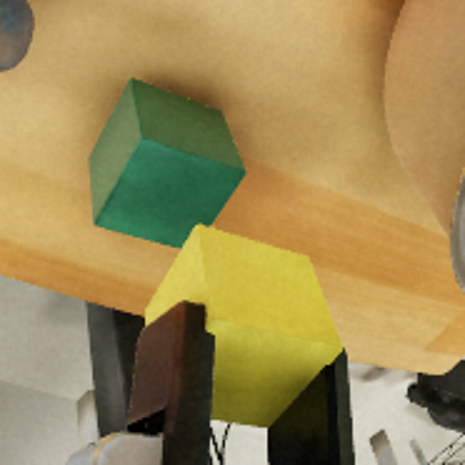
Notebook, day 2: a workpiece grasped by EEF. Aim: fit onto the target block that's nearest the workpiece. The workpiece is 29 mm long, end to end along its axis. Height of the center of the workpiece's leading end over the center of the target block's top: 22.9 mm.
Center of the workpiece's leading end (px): [225, 285]
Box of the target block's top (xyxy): [91, 137, 249, 254]
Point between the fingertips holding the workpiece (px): [241, 338]
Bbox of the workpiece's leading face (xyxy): [143, 221, 309, 337]
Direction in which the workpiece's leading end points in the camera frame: [-0.10, -0.40, 0.91]
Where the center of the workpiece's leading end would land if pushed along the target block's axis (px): [206, 220]
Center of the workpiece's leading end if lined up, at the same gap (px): [185, 266]

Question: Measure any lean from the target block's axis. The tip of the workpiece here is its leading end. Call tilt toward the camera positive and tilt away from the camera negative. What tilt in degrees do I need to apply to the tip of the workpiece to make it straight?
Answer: +6°

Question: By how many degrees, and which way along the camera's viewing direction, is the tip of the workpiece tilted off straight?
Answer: 6° away from the camera

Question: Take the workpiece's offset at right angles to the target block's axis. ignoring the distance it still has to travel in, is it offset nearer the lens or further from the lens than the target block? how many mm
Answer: further from the lens, 9.7 mm

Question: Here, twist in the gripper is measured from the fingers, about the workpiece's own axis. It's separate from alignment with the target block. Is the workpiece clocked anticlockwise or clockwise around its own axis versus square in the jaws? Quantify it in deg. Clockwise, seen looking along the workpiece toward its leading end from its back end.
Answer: 2° anticlockwise

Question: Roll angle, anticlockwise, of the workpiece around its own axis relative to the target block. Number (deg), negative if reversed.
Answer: +2
